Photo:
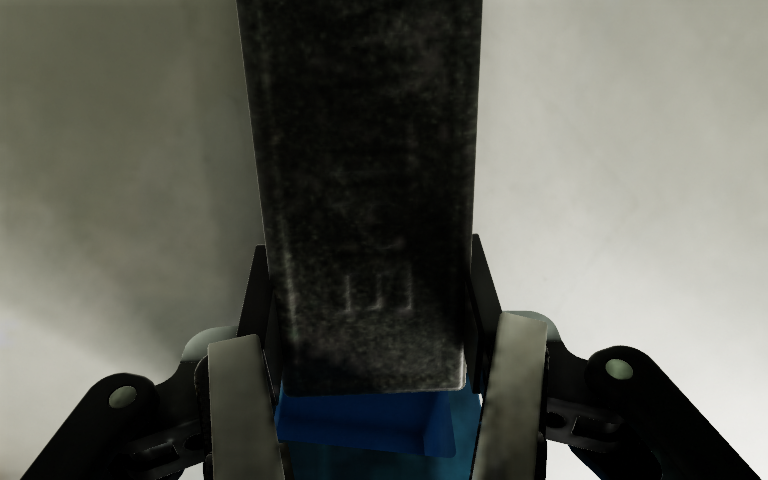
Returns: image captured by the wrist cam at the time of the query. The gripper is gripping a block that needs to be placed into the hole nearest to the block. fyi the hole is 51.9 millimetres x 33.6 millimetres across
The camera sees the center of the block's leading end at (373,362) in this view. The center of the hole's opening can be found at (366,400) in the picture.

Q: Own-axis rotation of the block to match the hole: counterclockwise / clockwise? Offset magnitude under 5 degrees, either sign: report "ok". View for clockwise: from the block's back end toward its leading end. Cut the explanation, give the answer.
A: ok

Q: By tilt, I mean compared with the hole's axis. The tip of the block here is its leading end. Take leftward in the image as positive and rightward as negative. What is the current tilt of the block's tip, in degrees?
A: -13°

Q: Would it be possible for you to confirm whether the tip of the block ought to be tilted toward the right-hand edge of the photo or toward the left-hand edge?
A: It ought to be tilted toward the left-hand edge.

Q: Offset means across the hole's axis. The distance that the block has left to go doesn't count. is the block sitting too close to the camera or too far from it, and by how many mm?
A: too far from the camera, 5.2 mm

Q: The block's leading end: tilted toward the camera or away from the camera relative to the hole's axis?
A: Toward
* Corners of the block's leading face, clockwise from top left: (296,336), (448,330), (465,393), (283,401)
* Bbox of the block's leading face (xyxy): [283, 330, 465, 401]
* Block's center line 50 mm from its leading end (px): (368,204)
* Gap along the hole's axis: 1.07 cm
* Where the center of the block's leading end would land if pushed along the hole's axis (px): (367,387)
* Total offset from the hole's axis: 0.52 cm
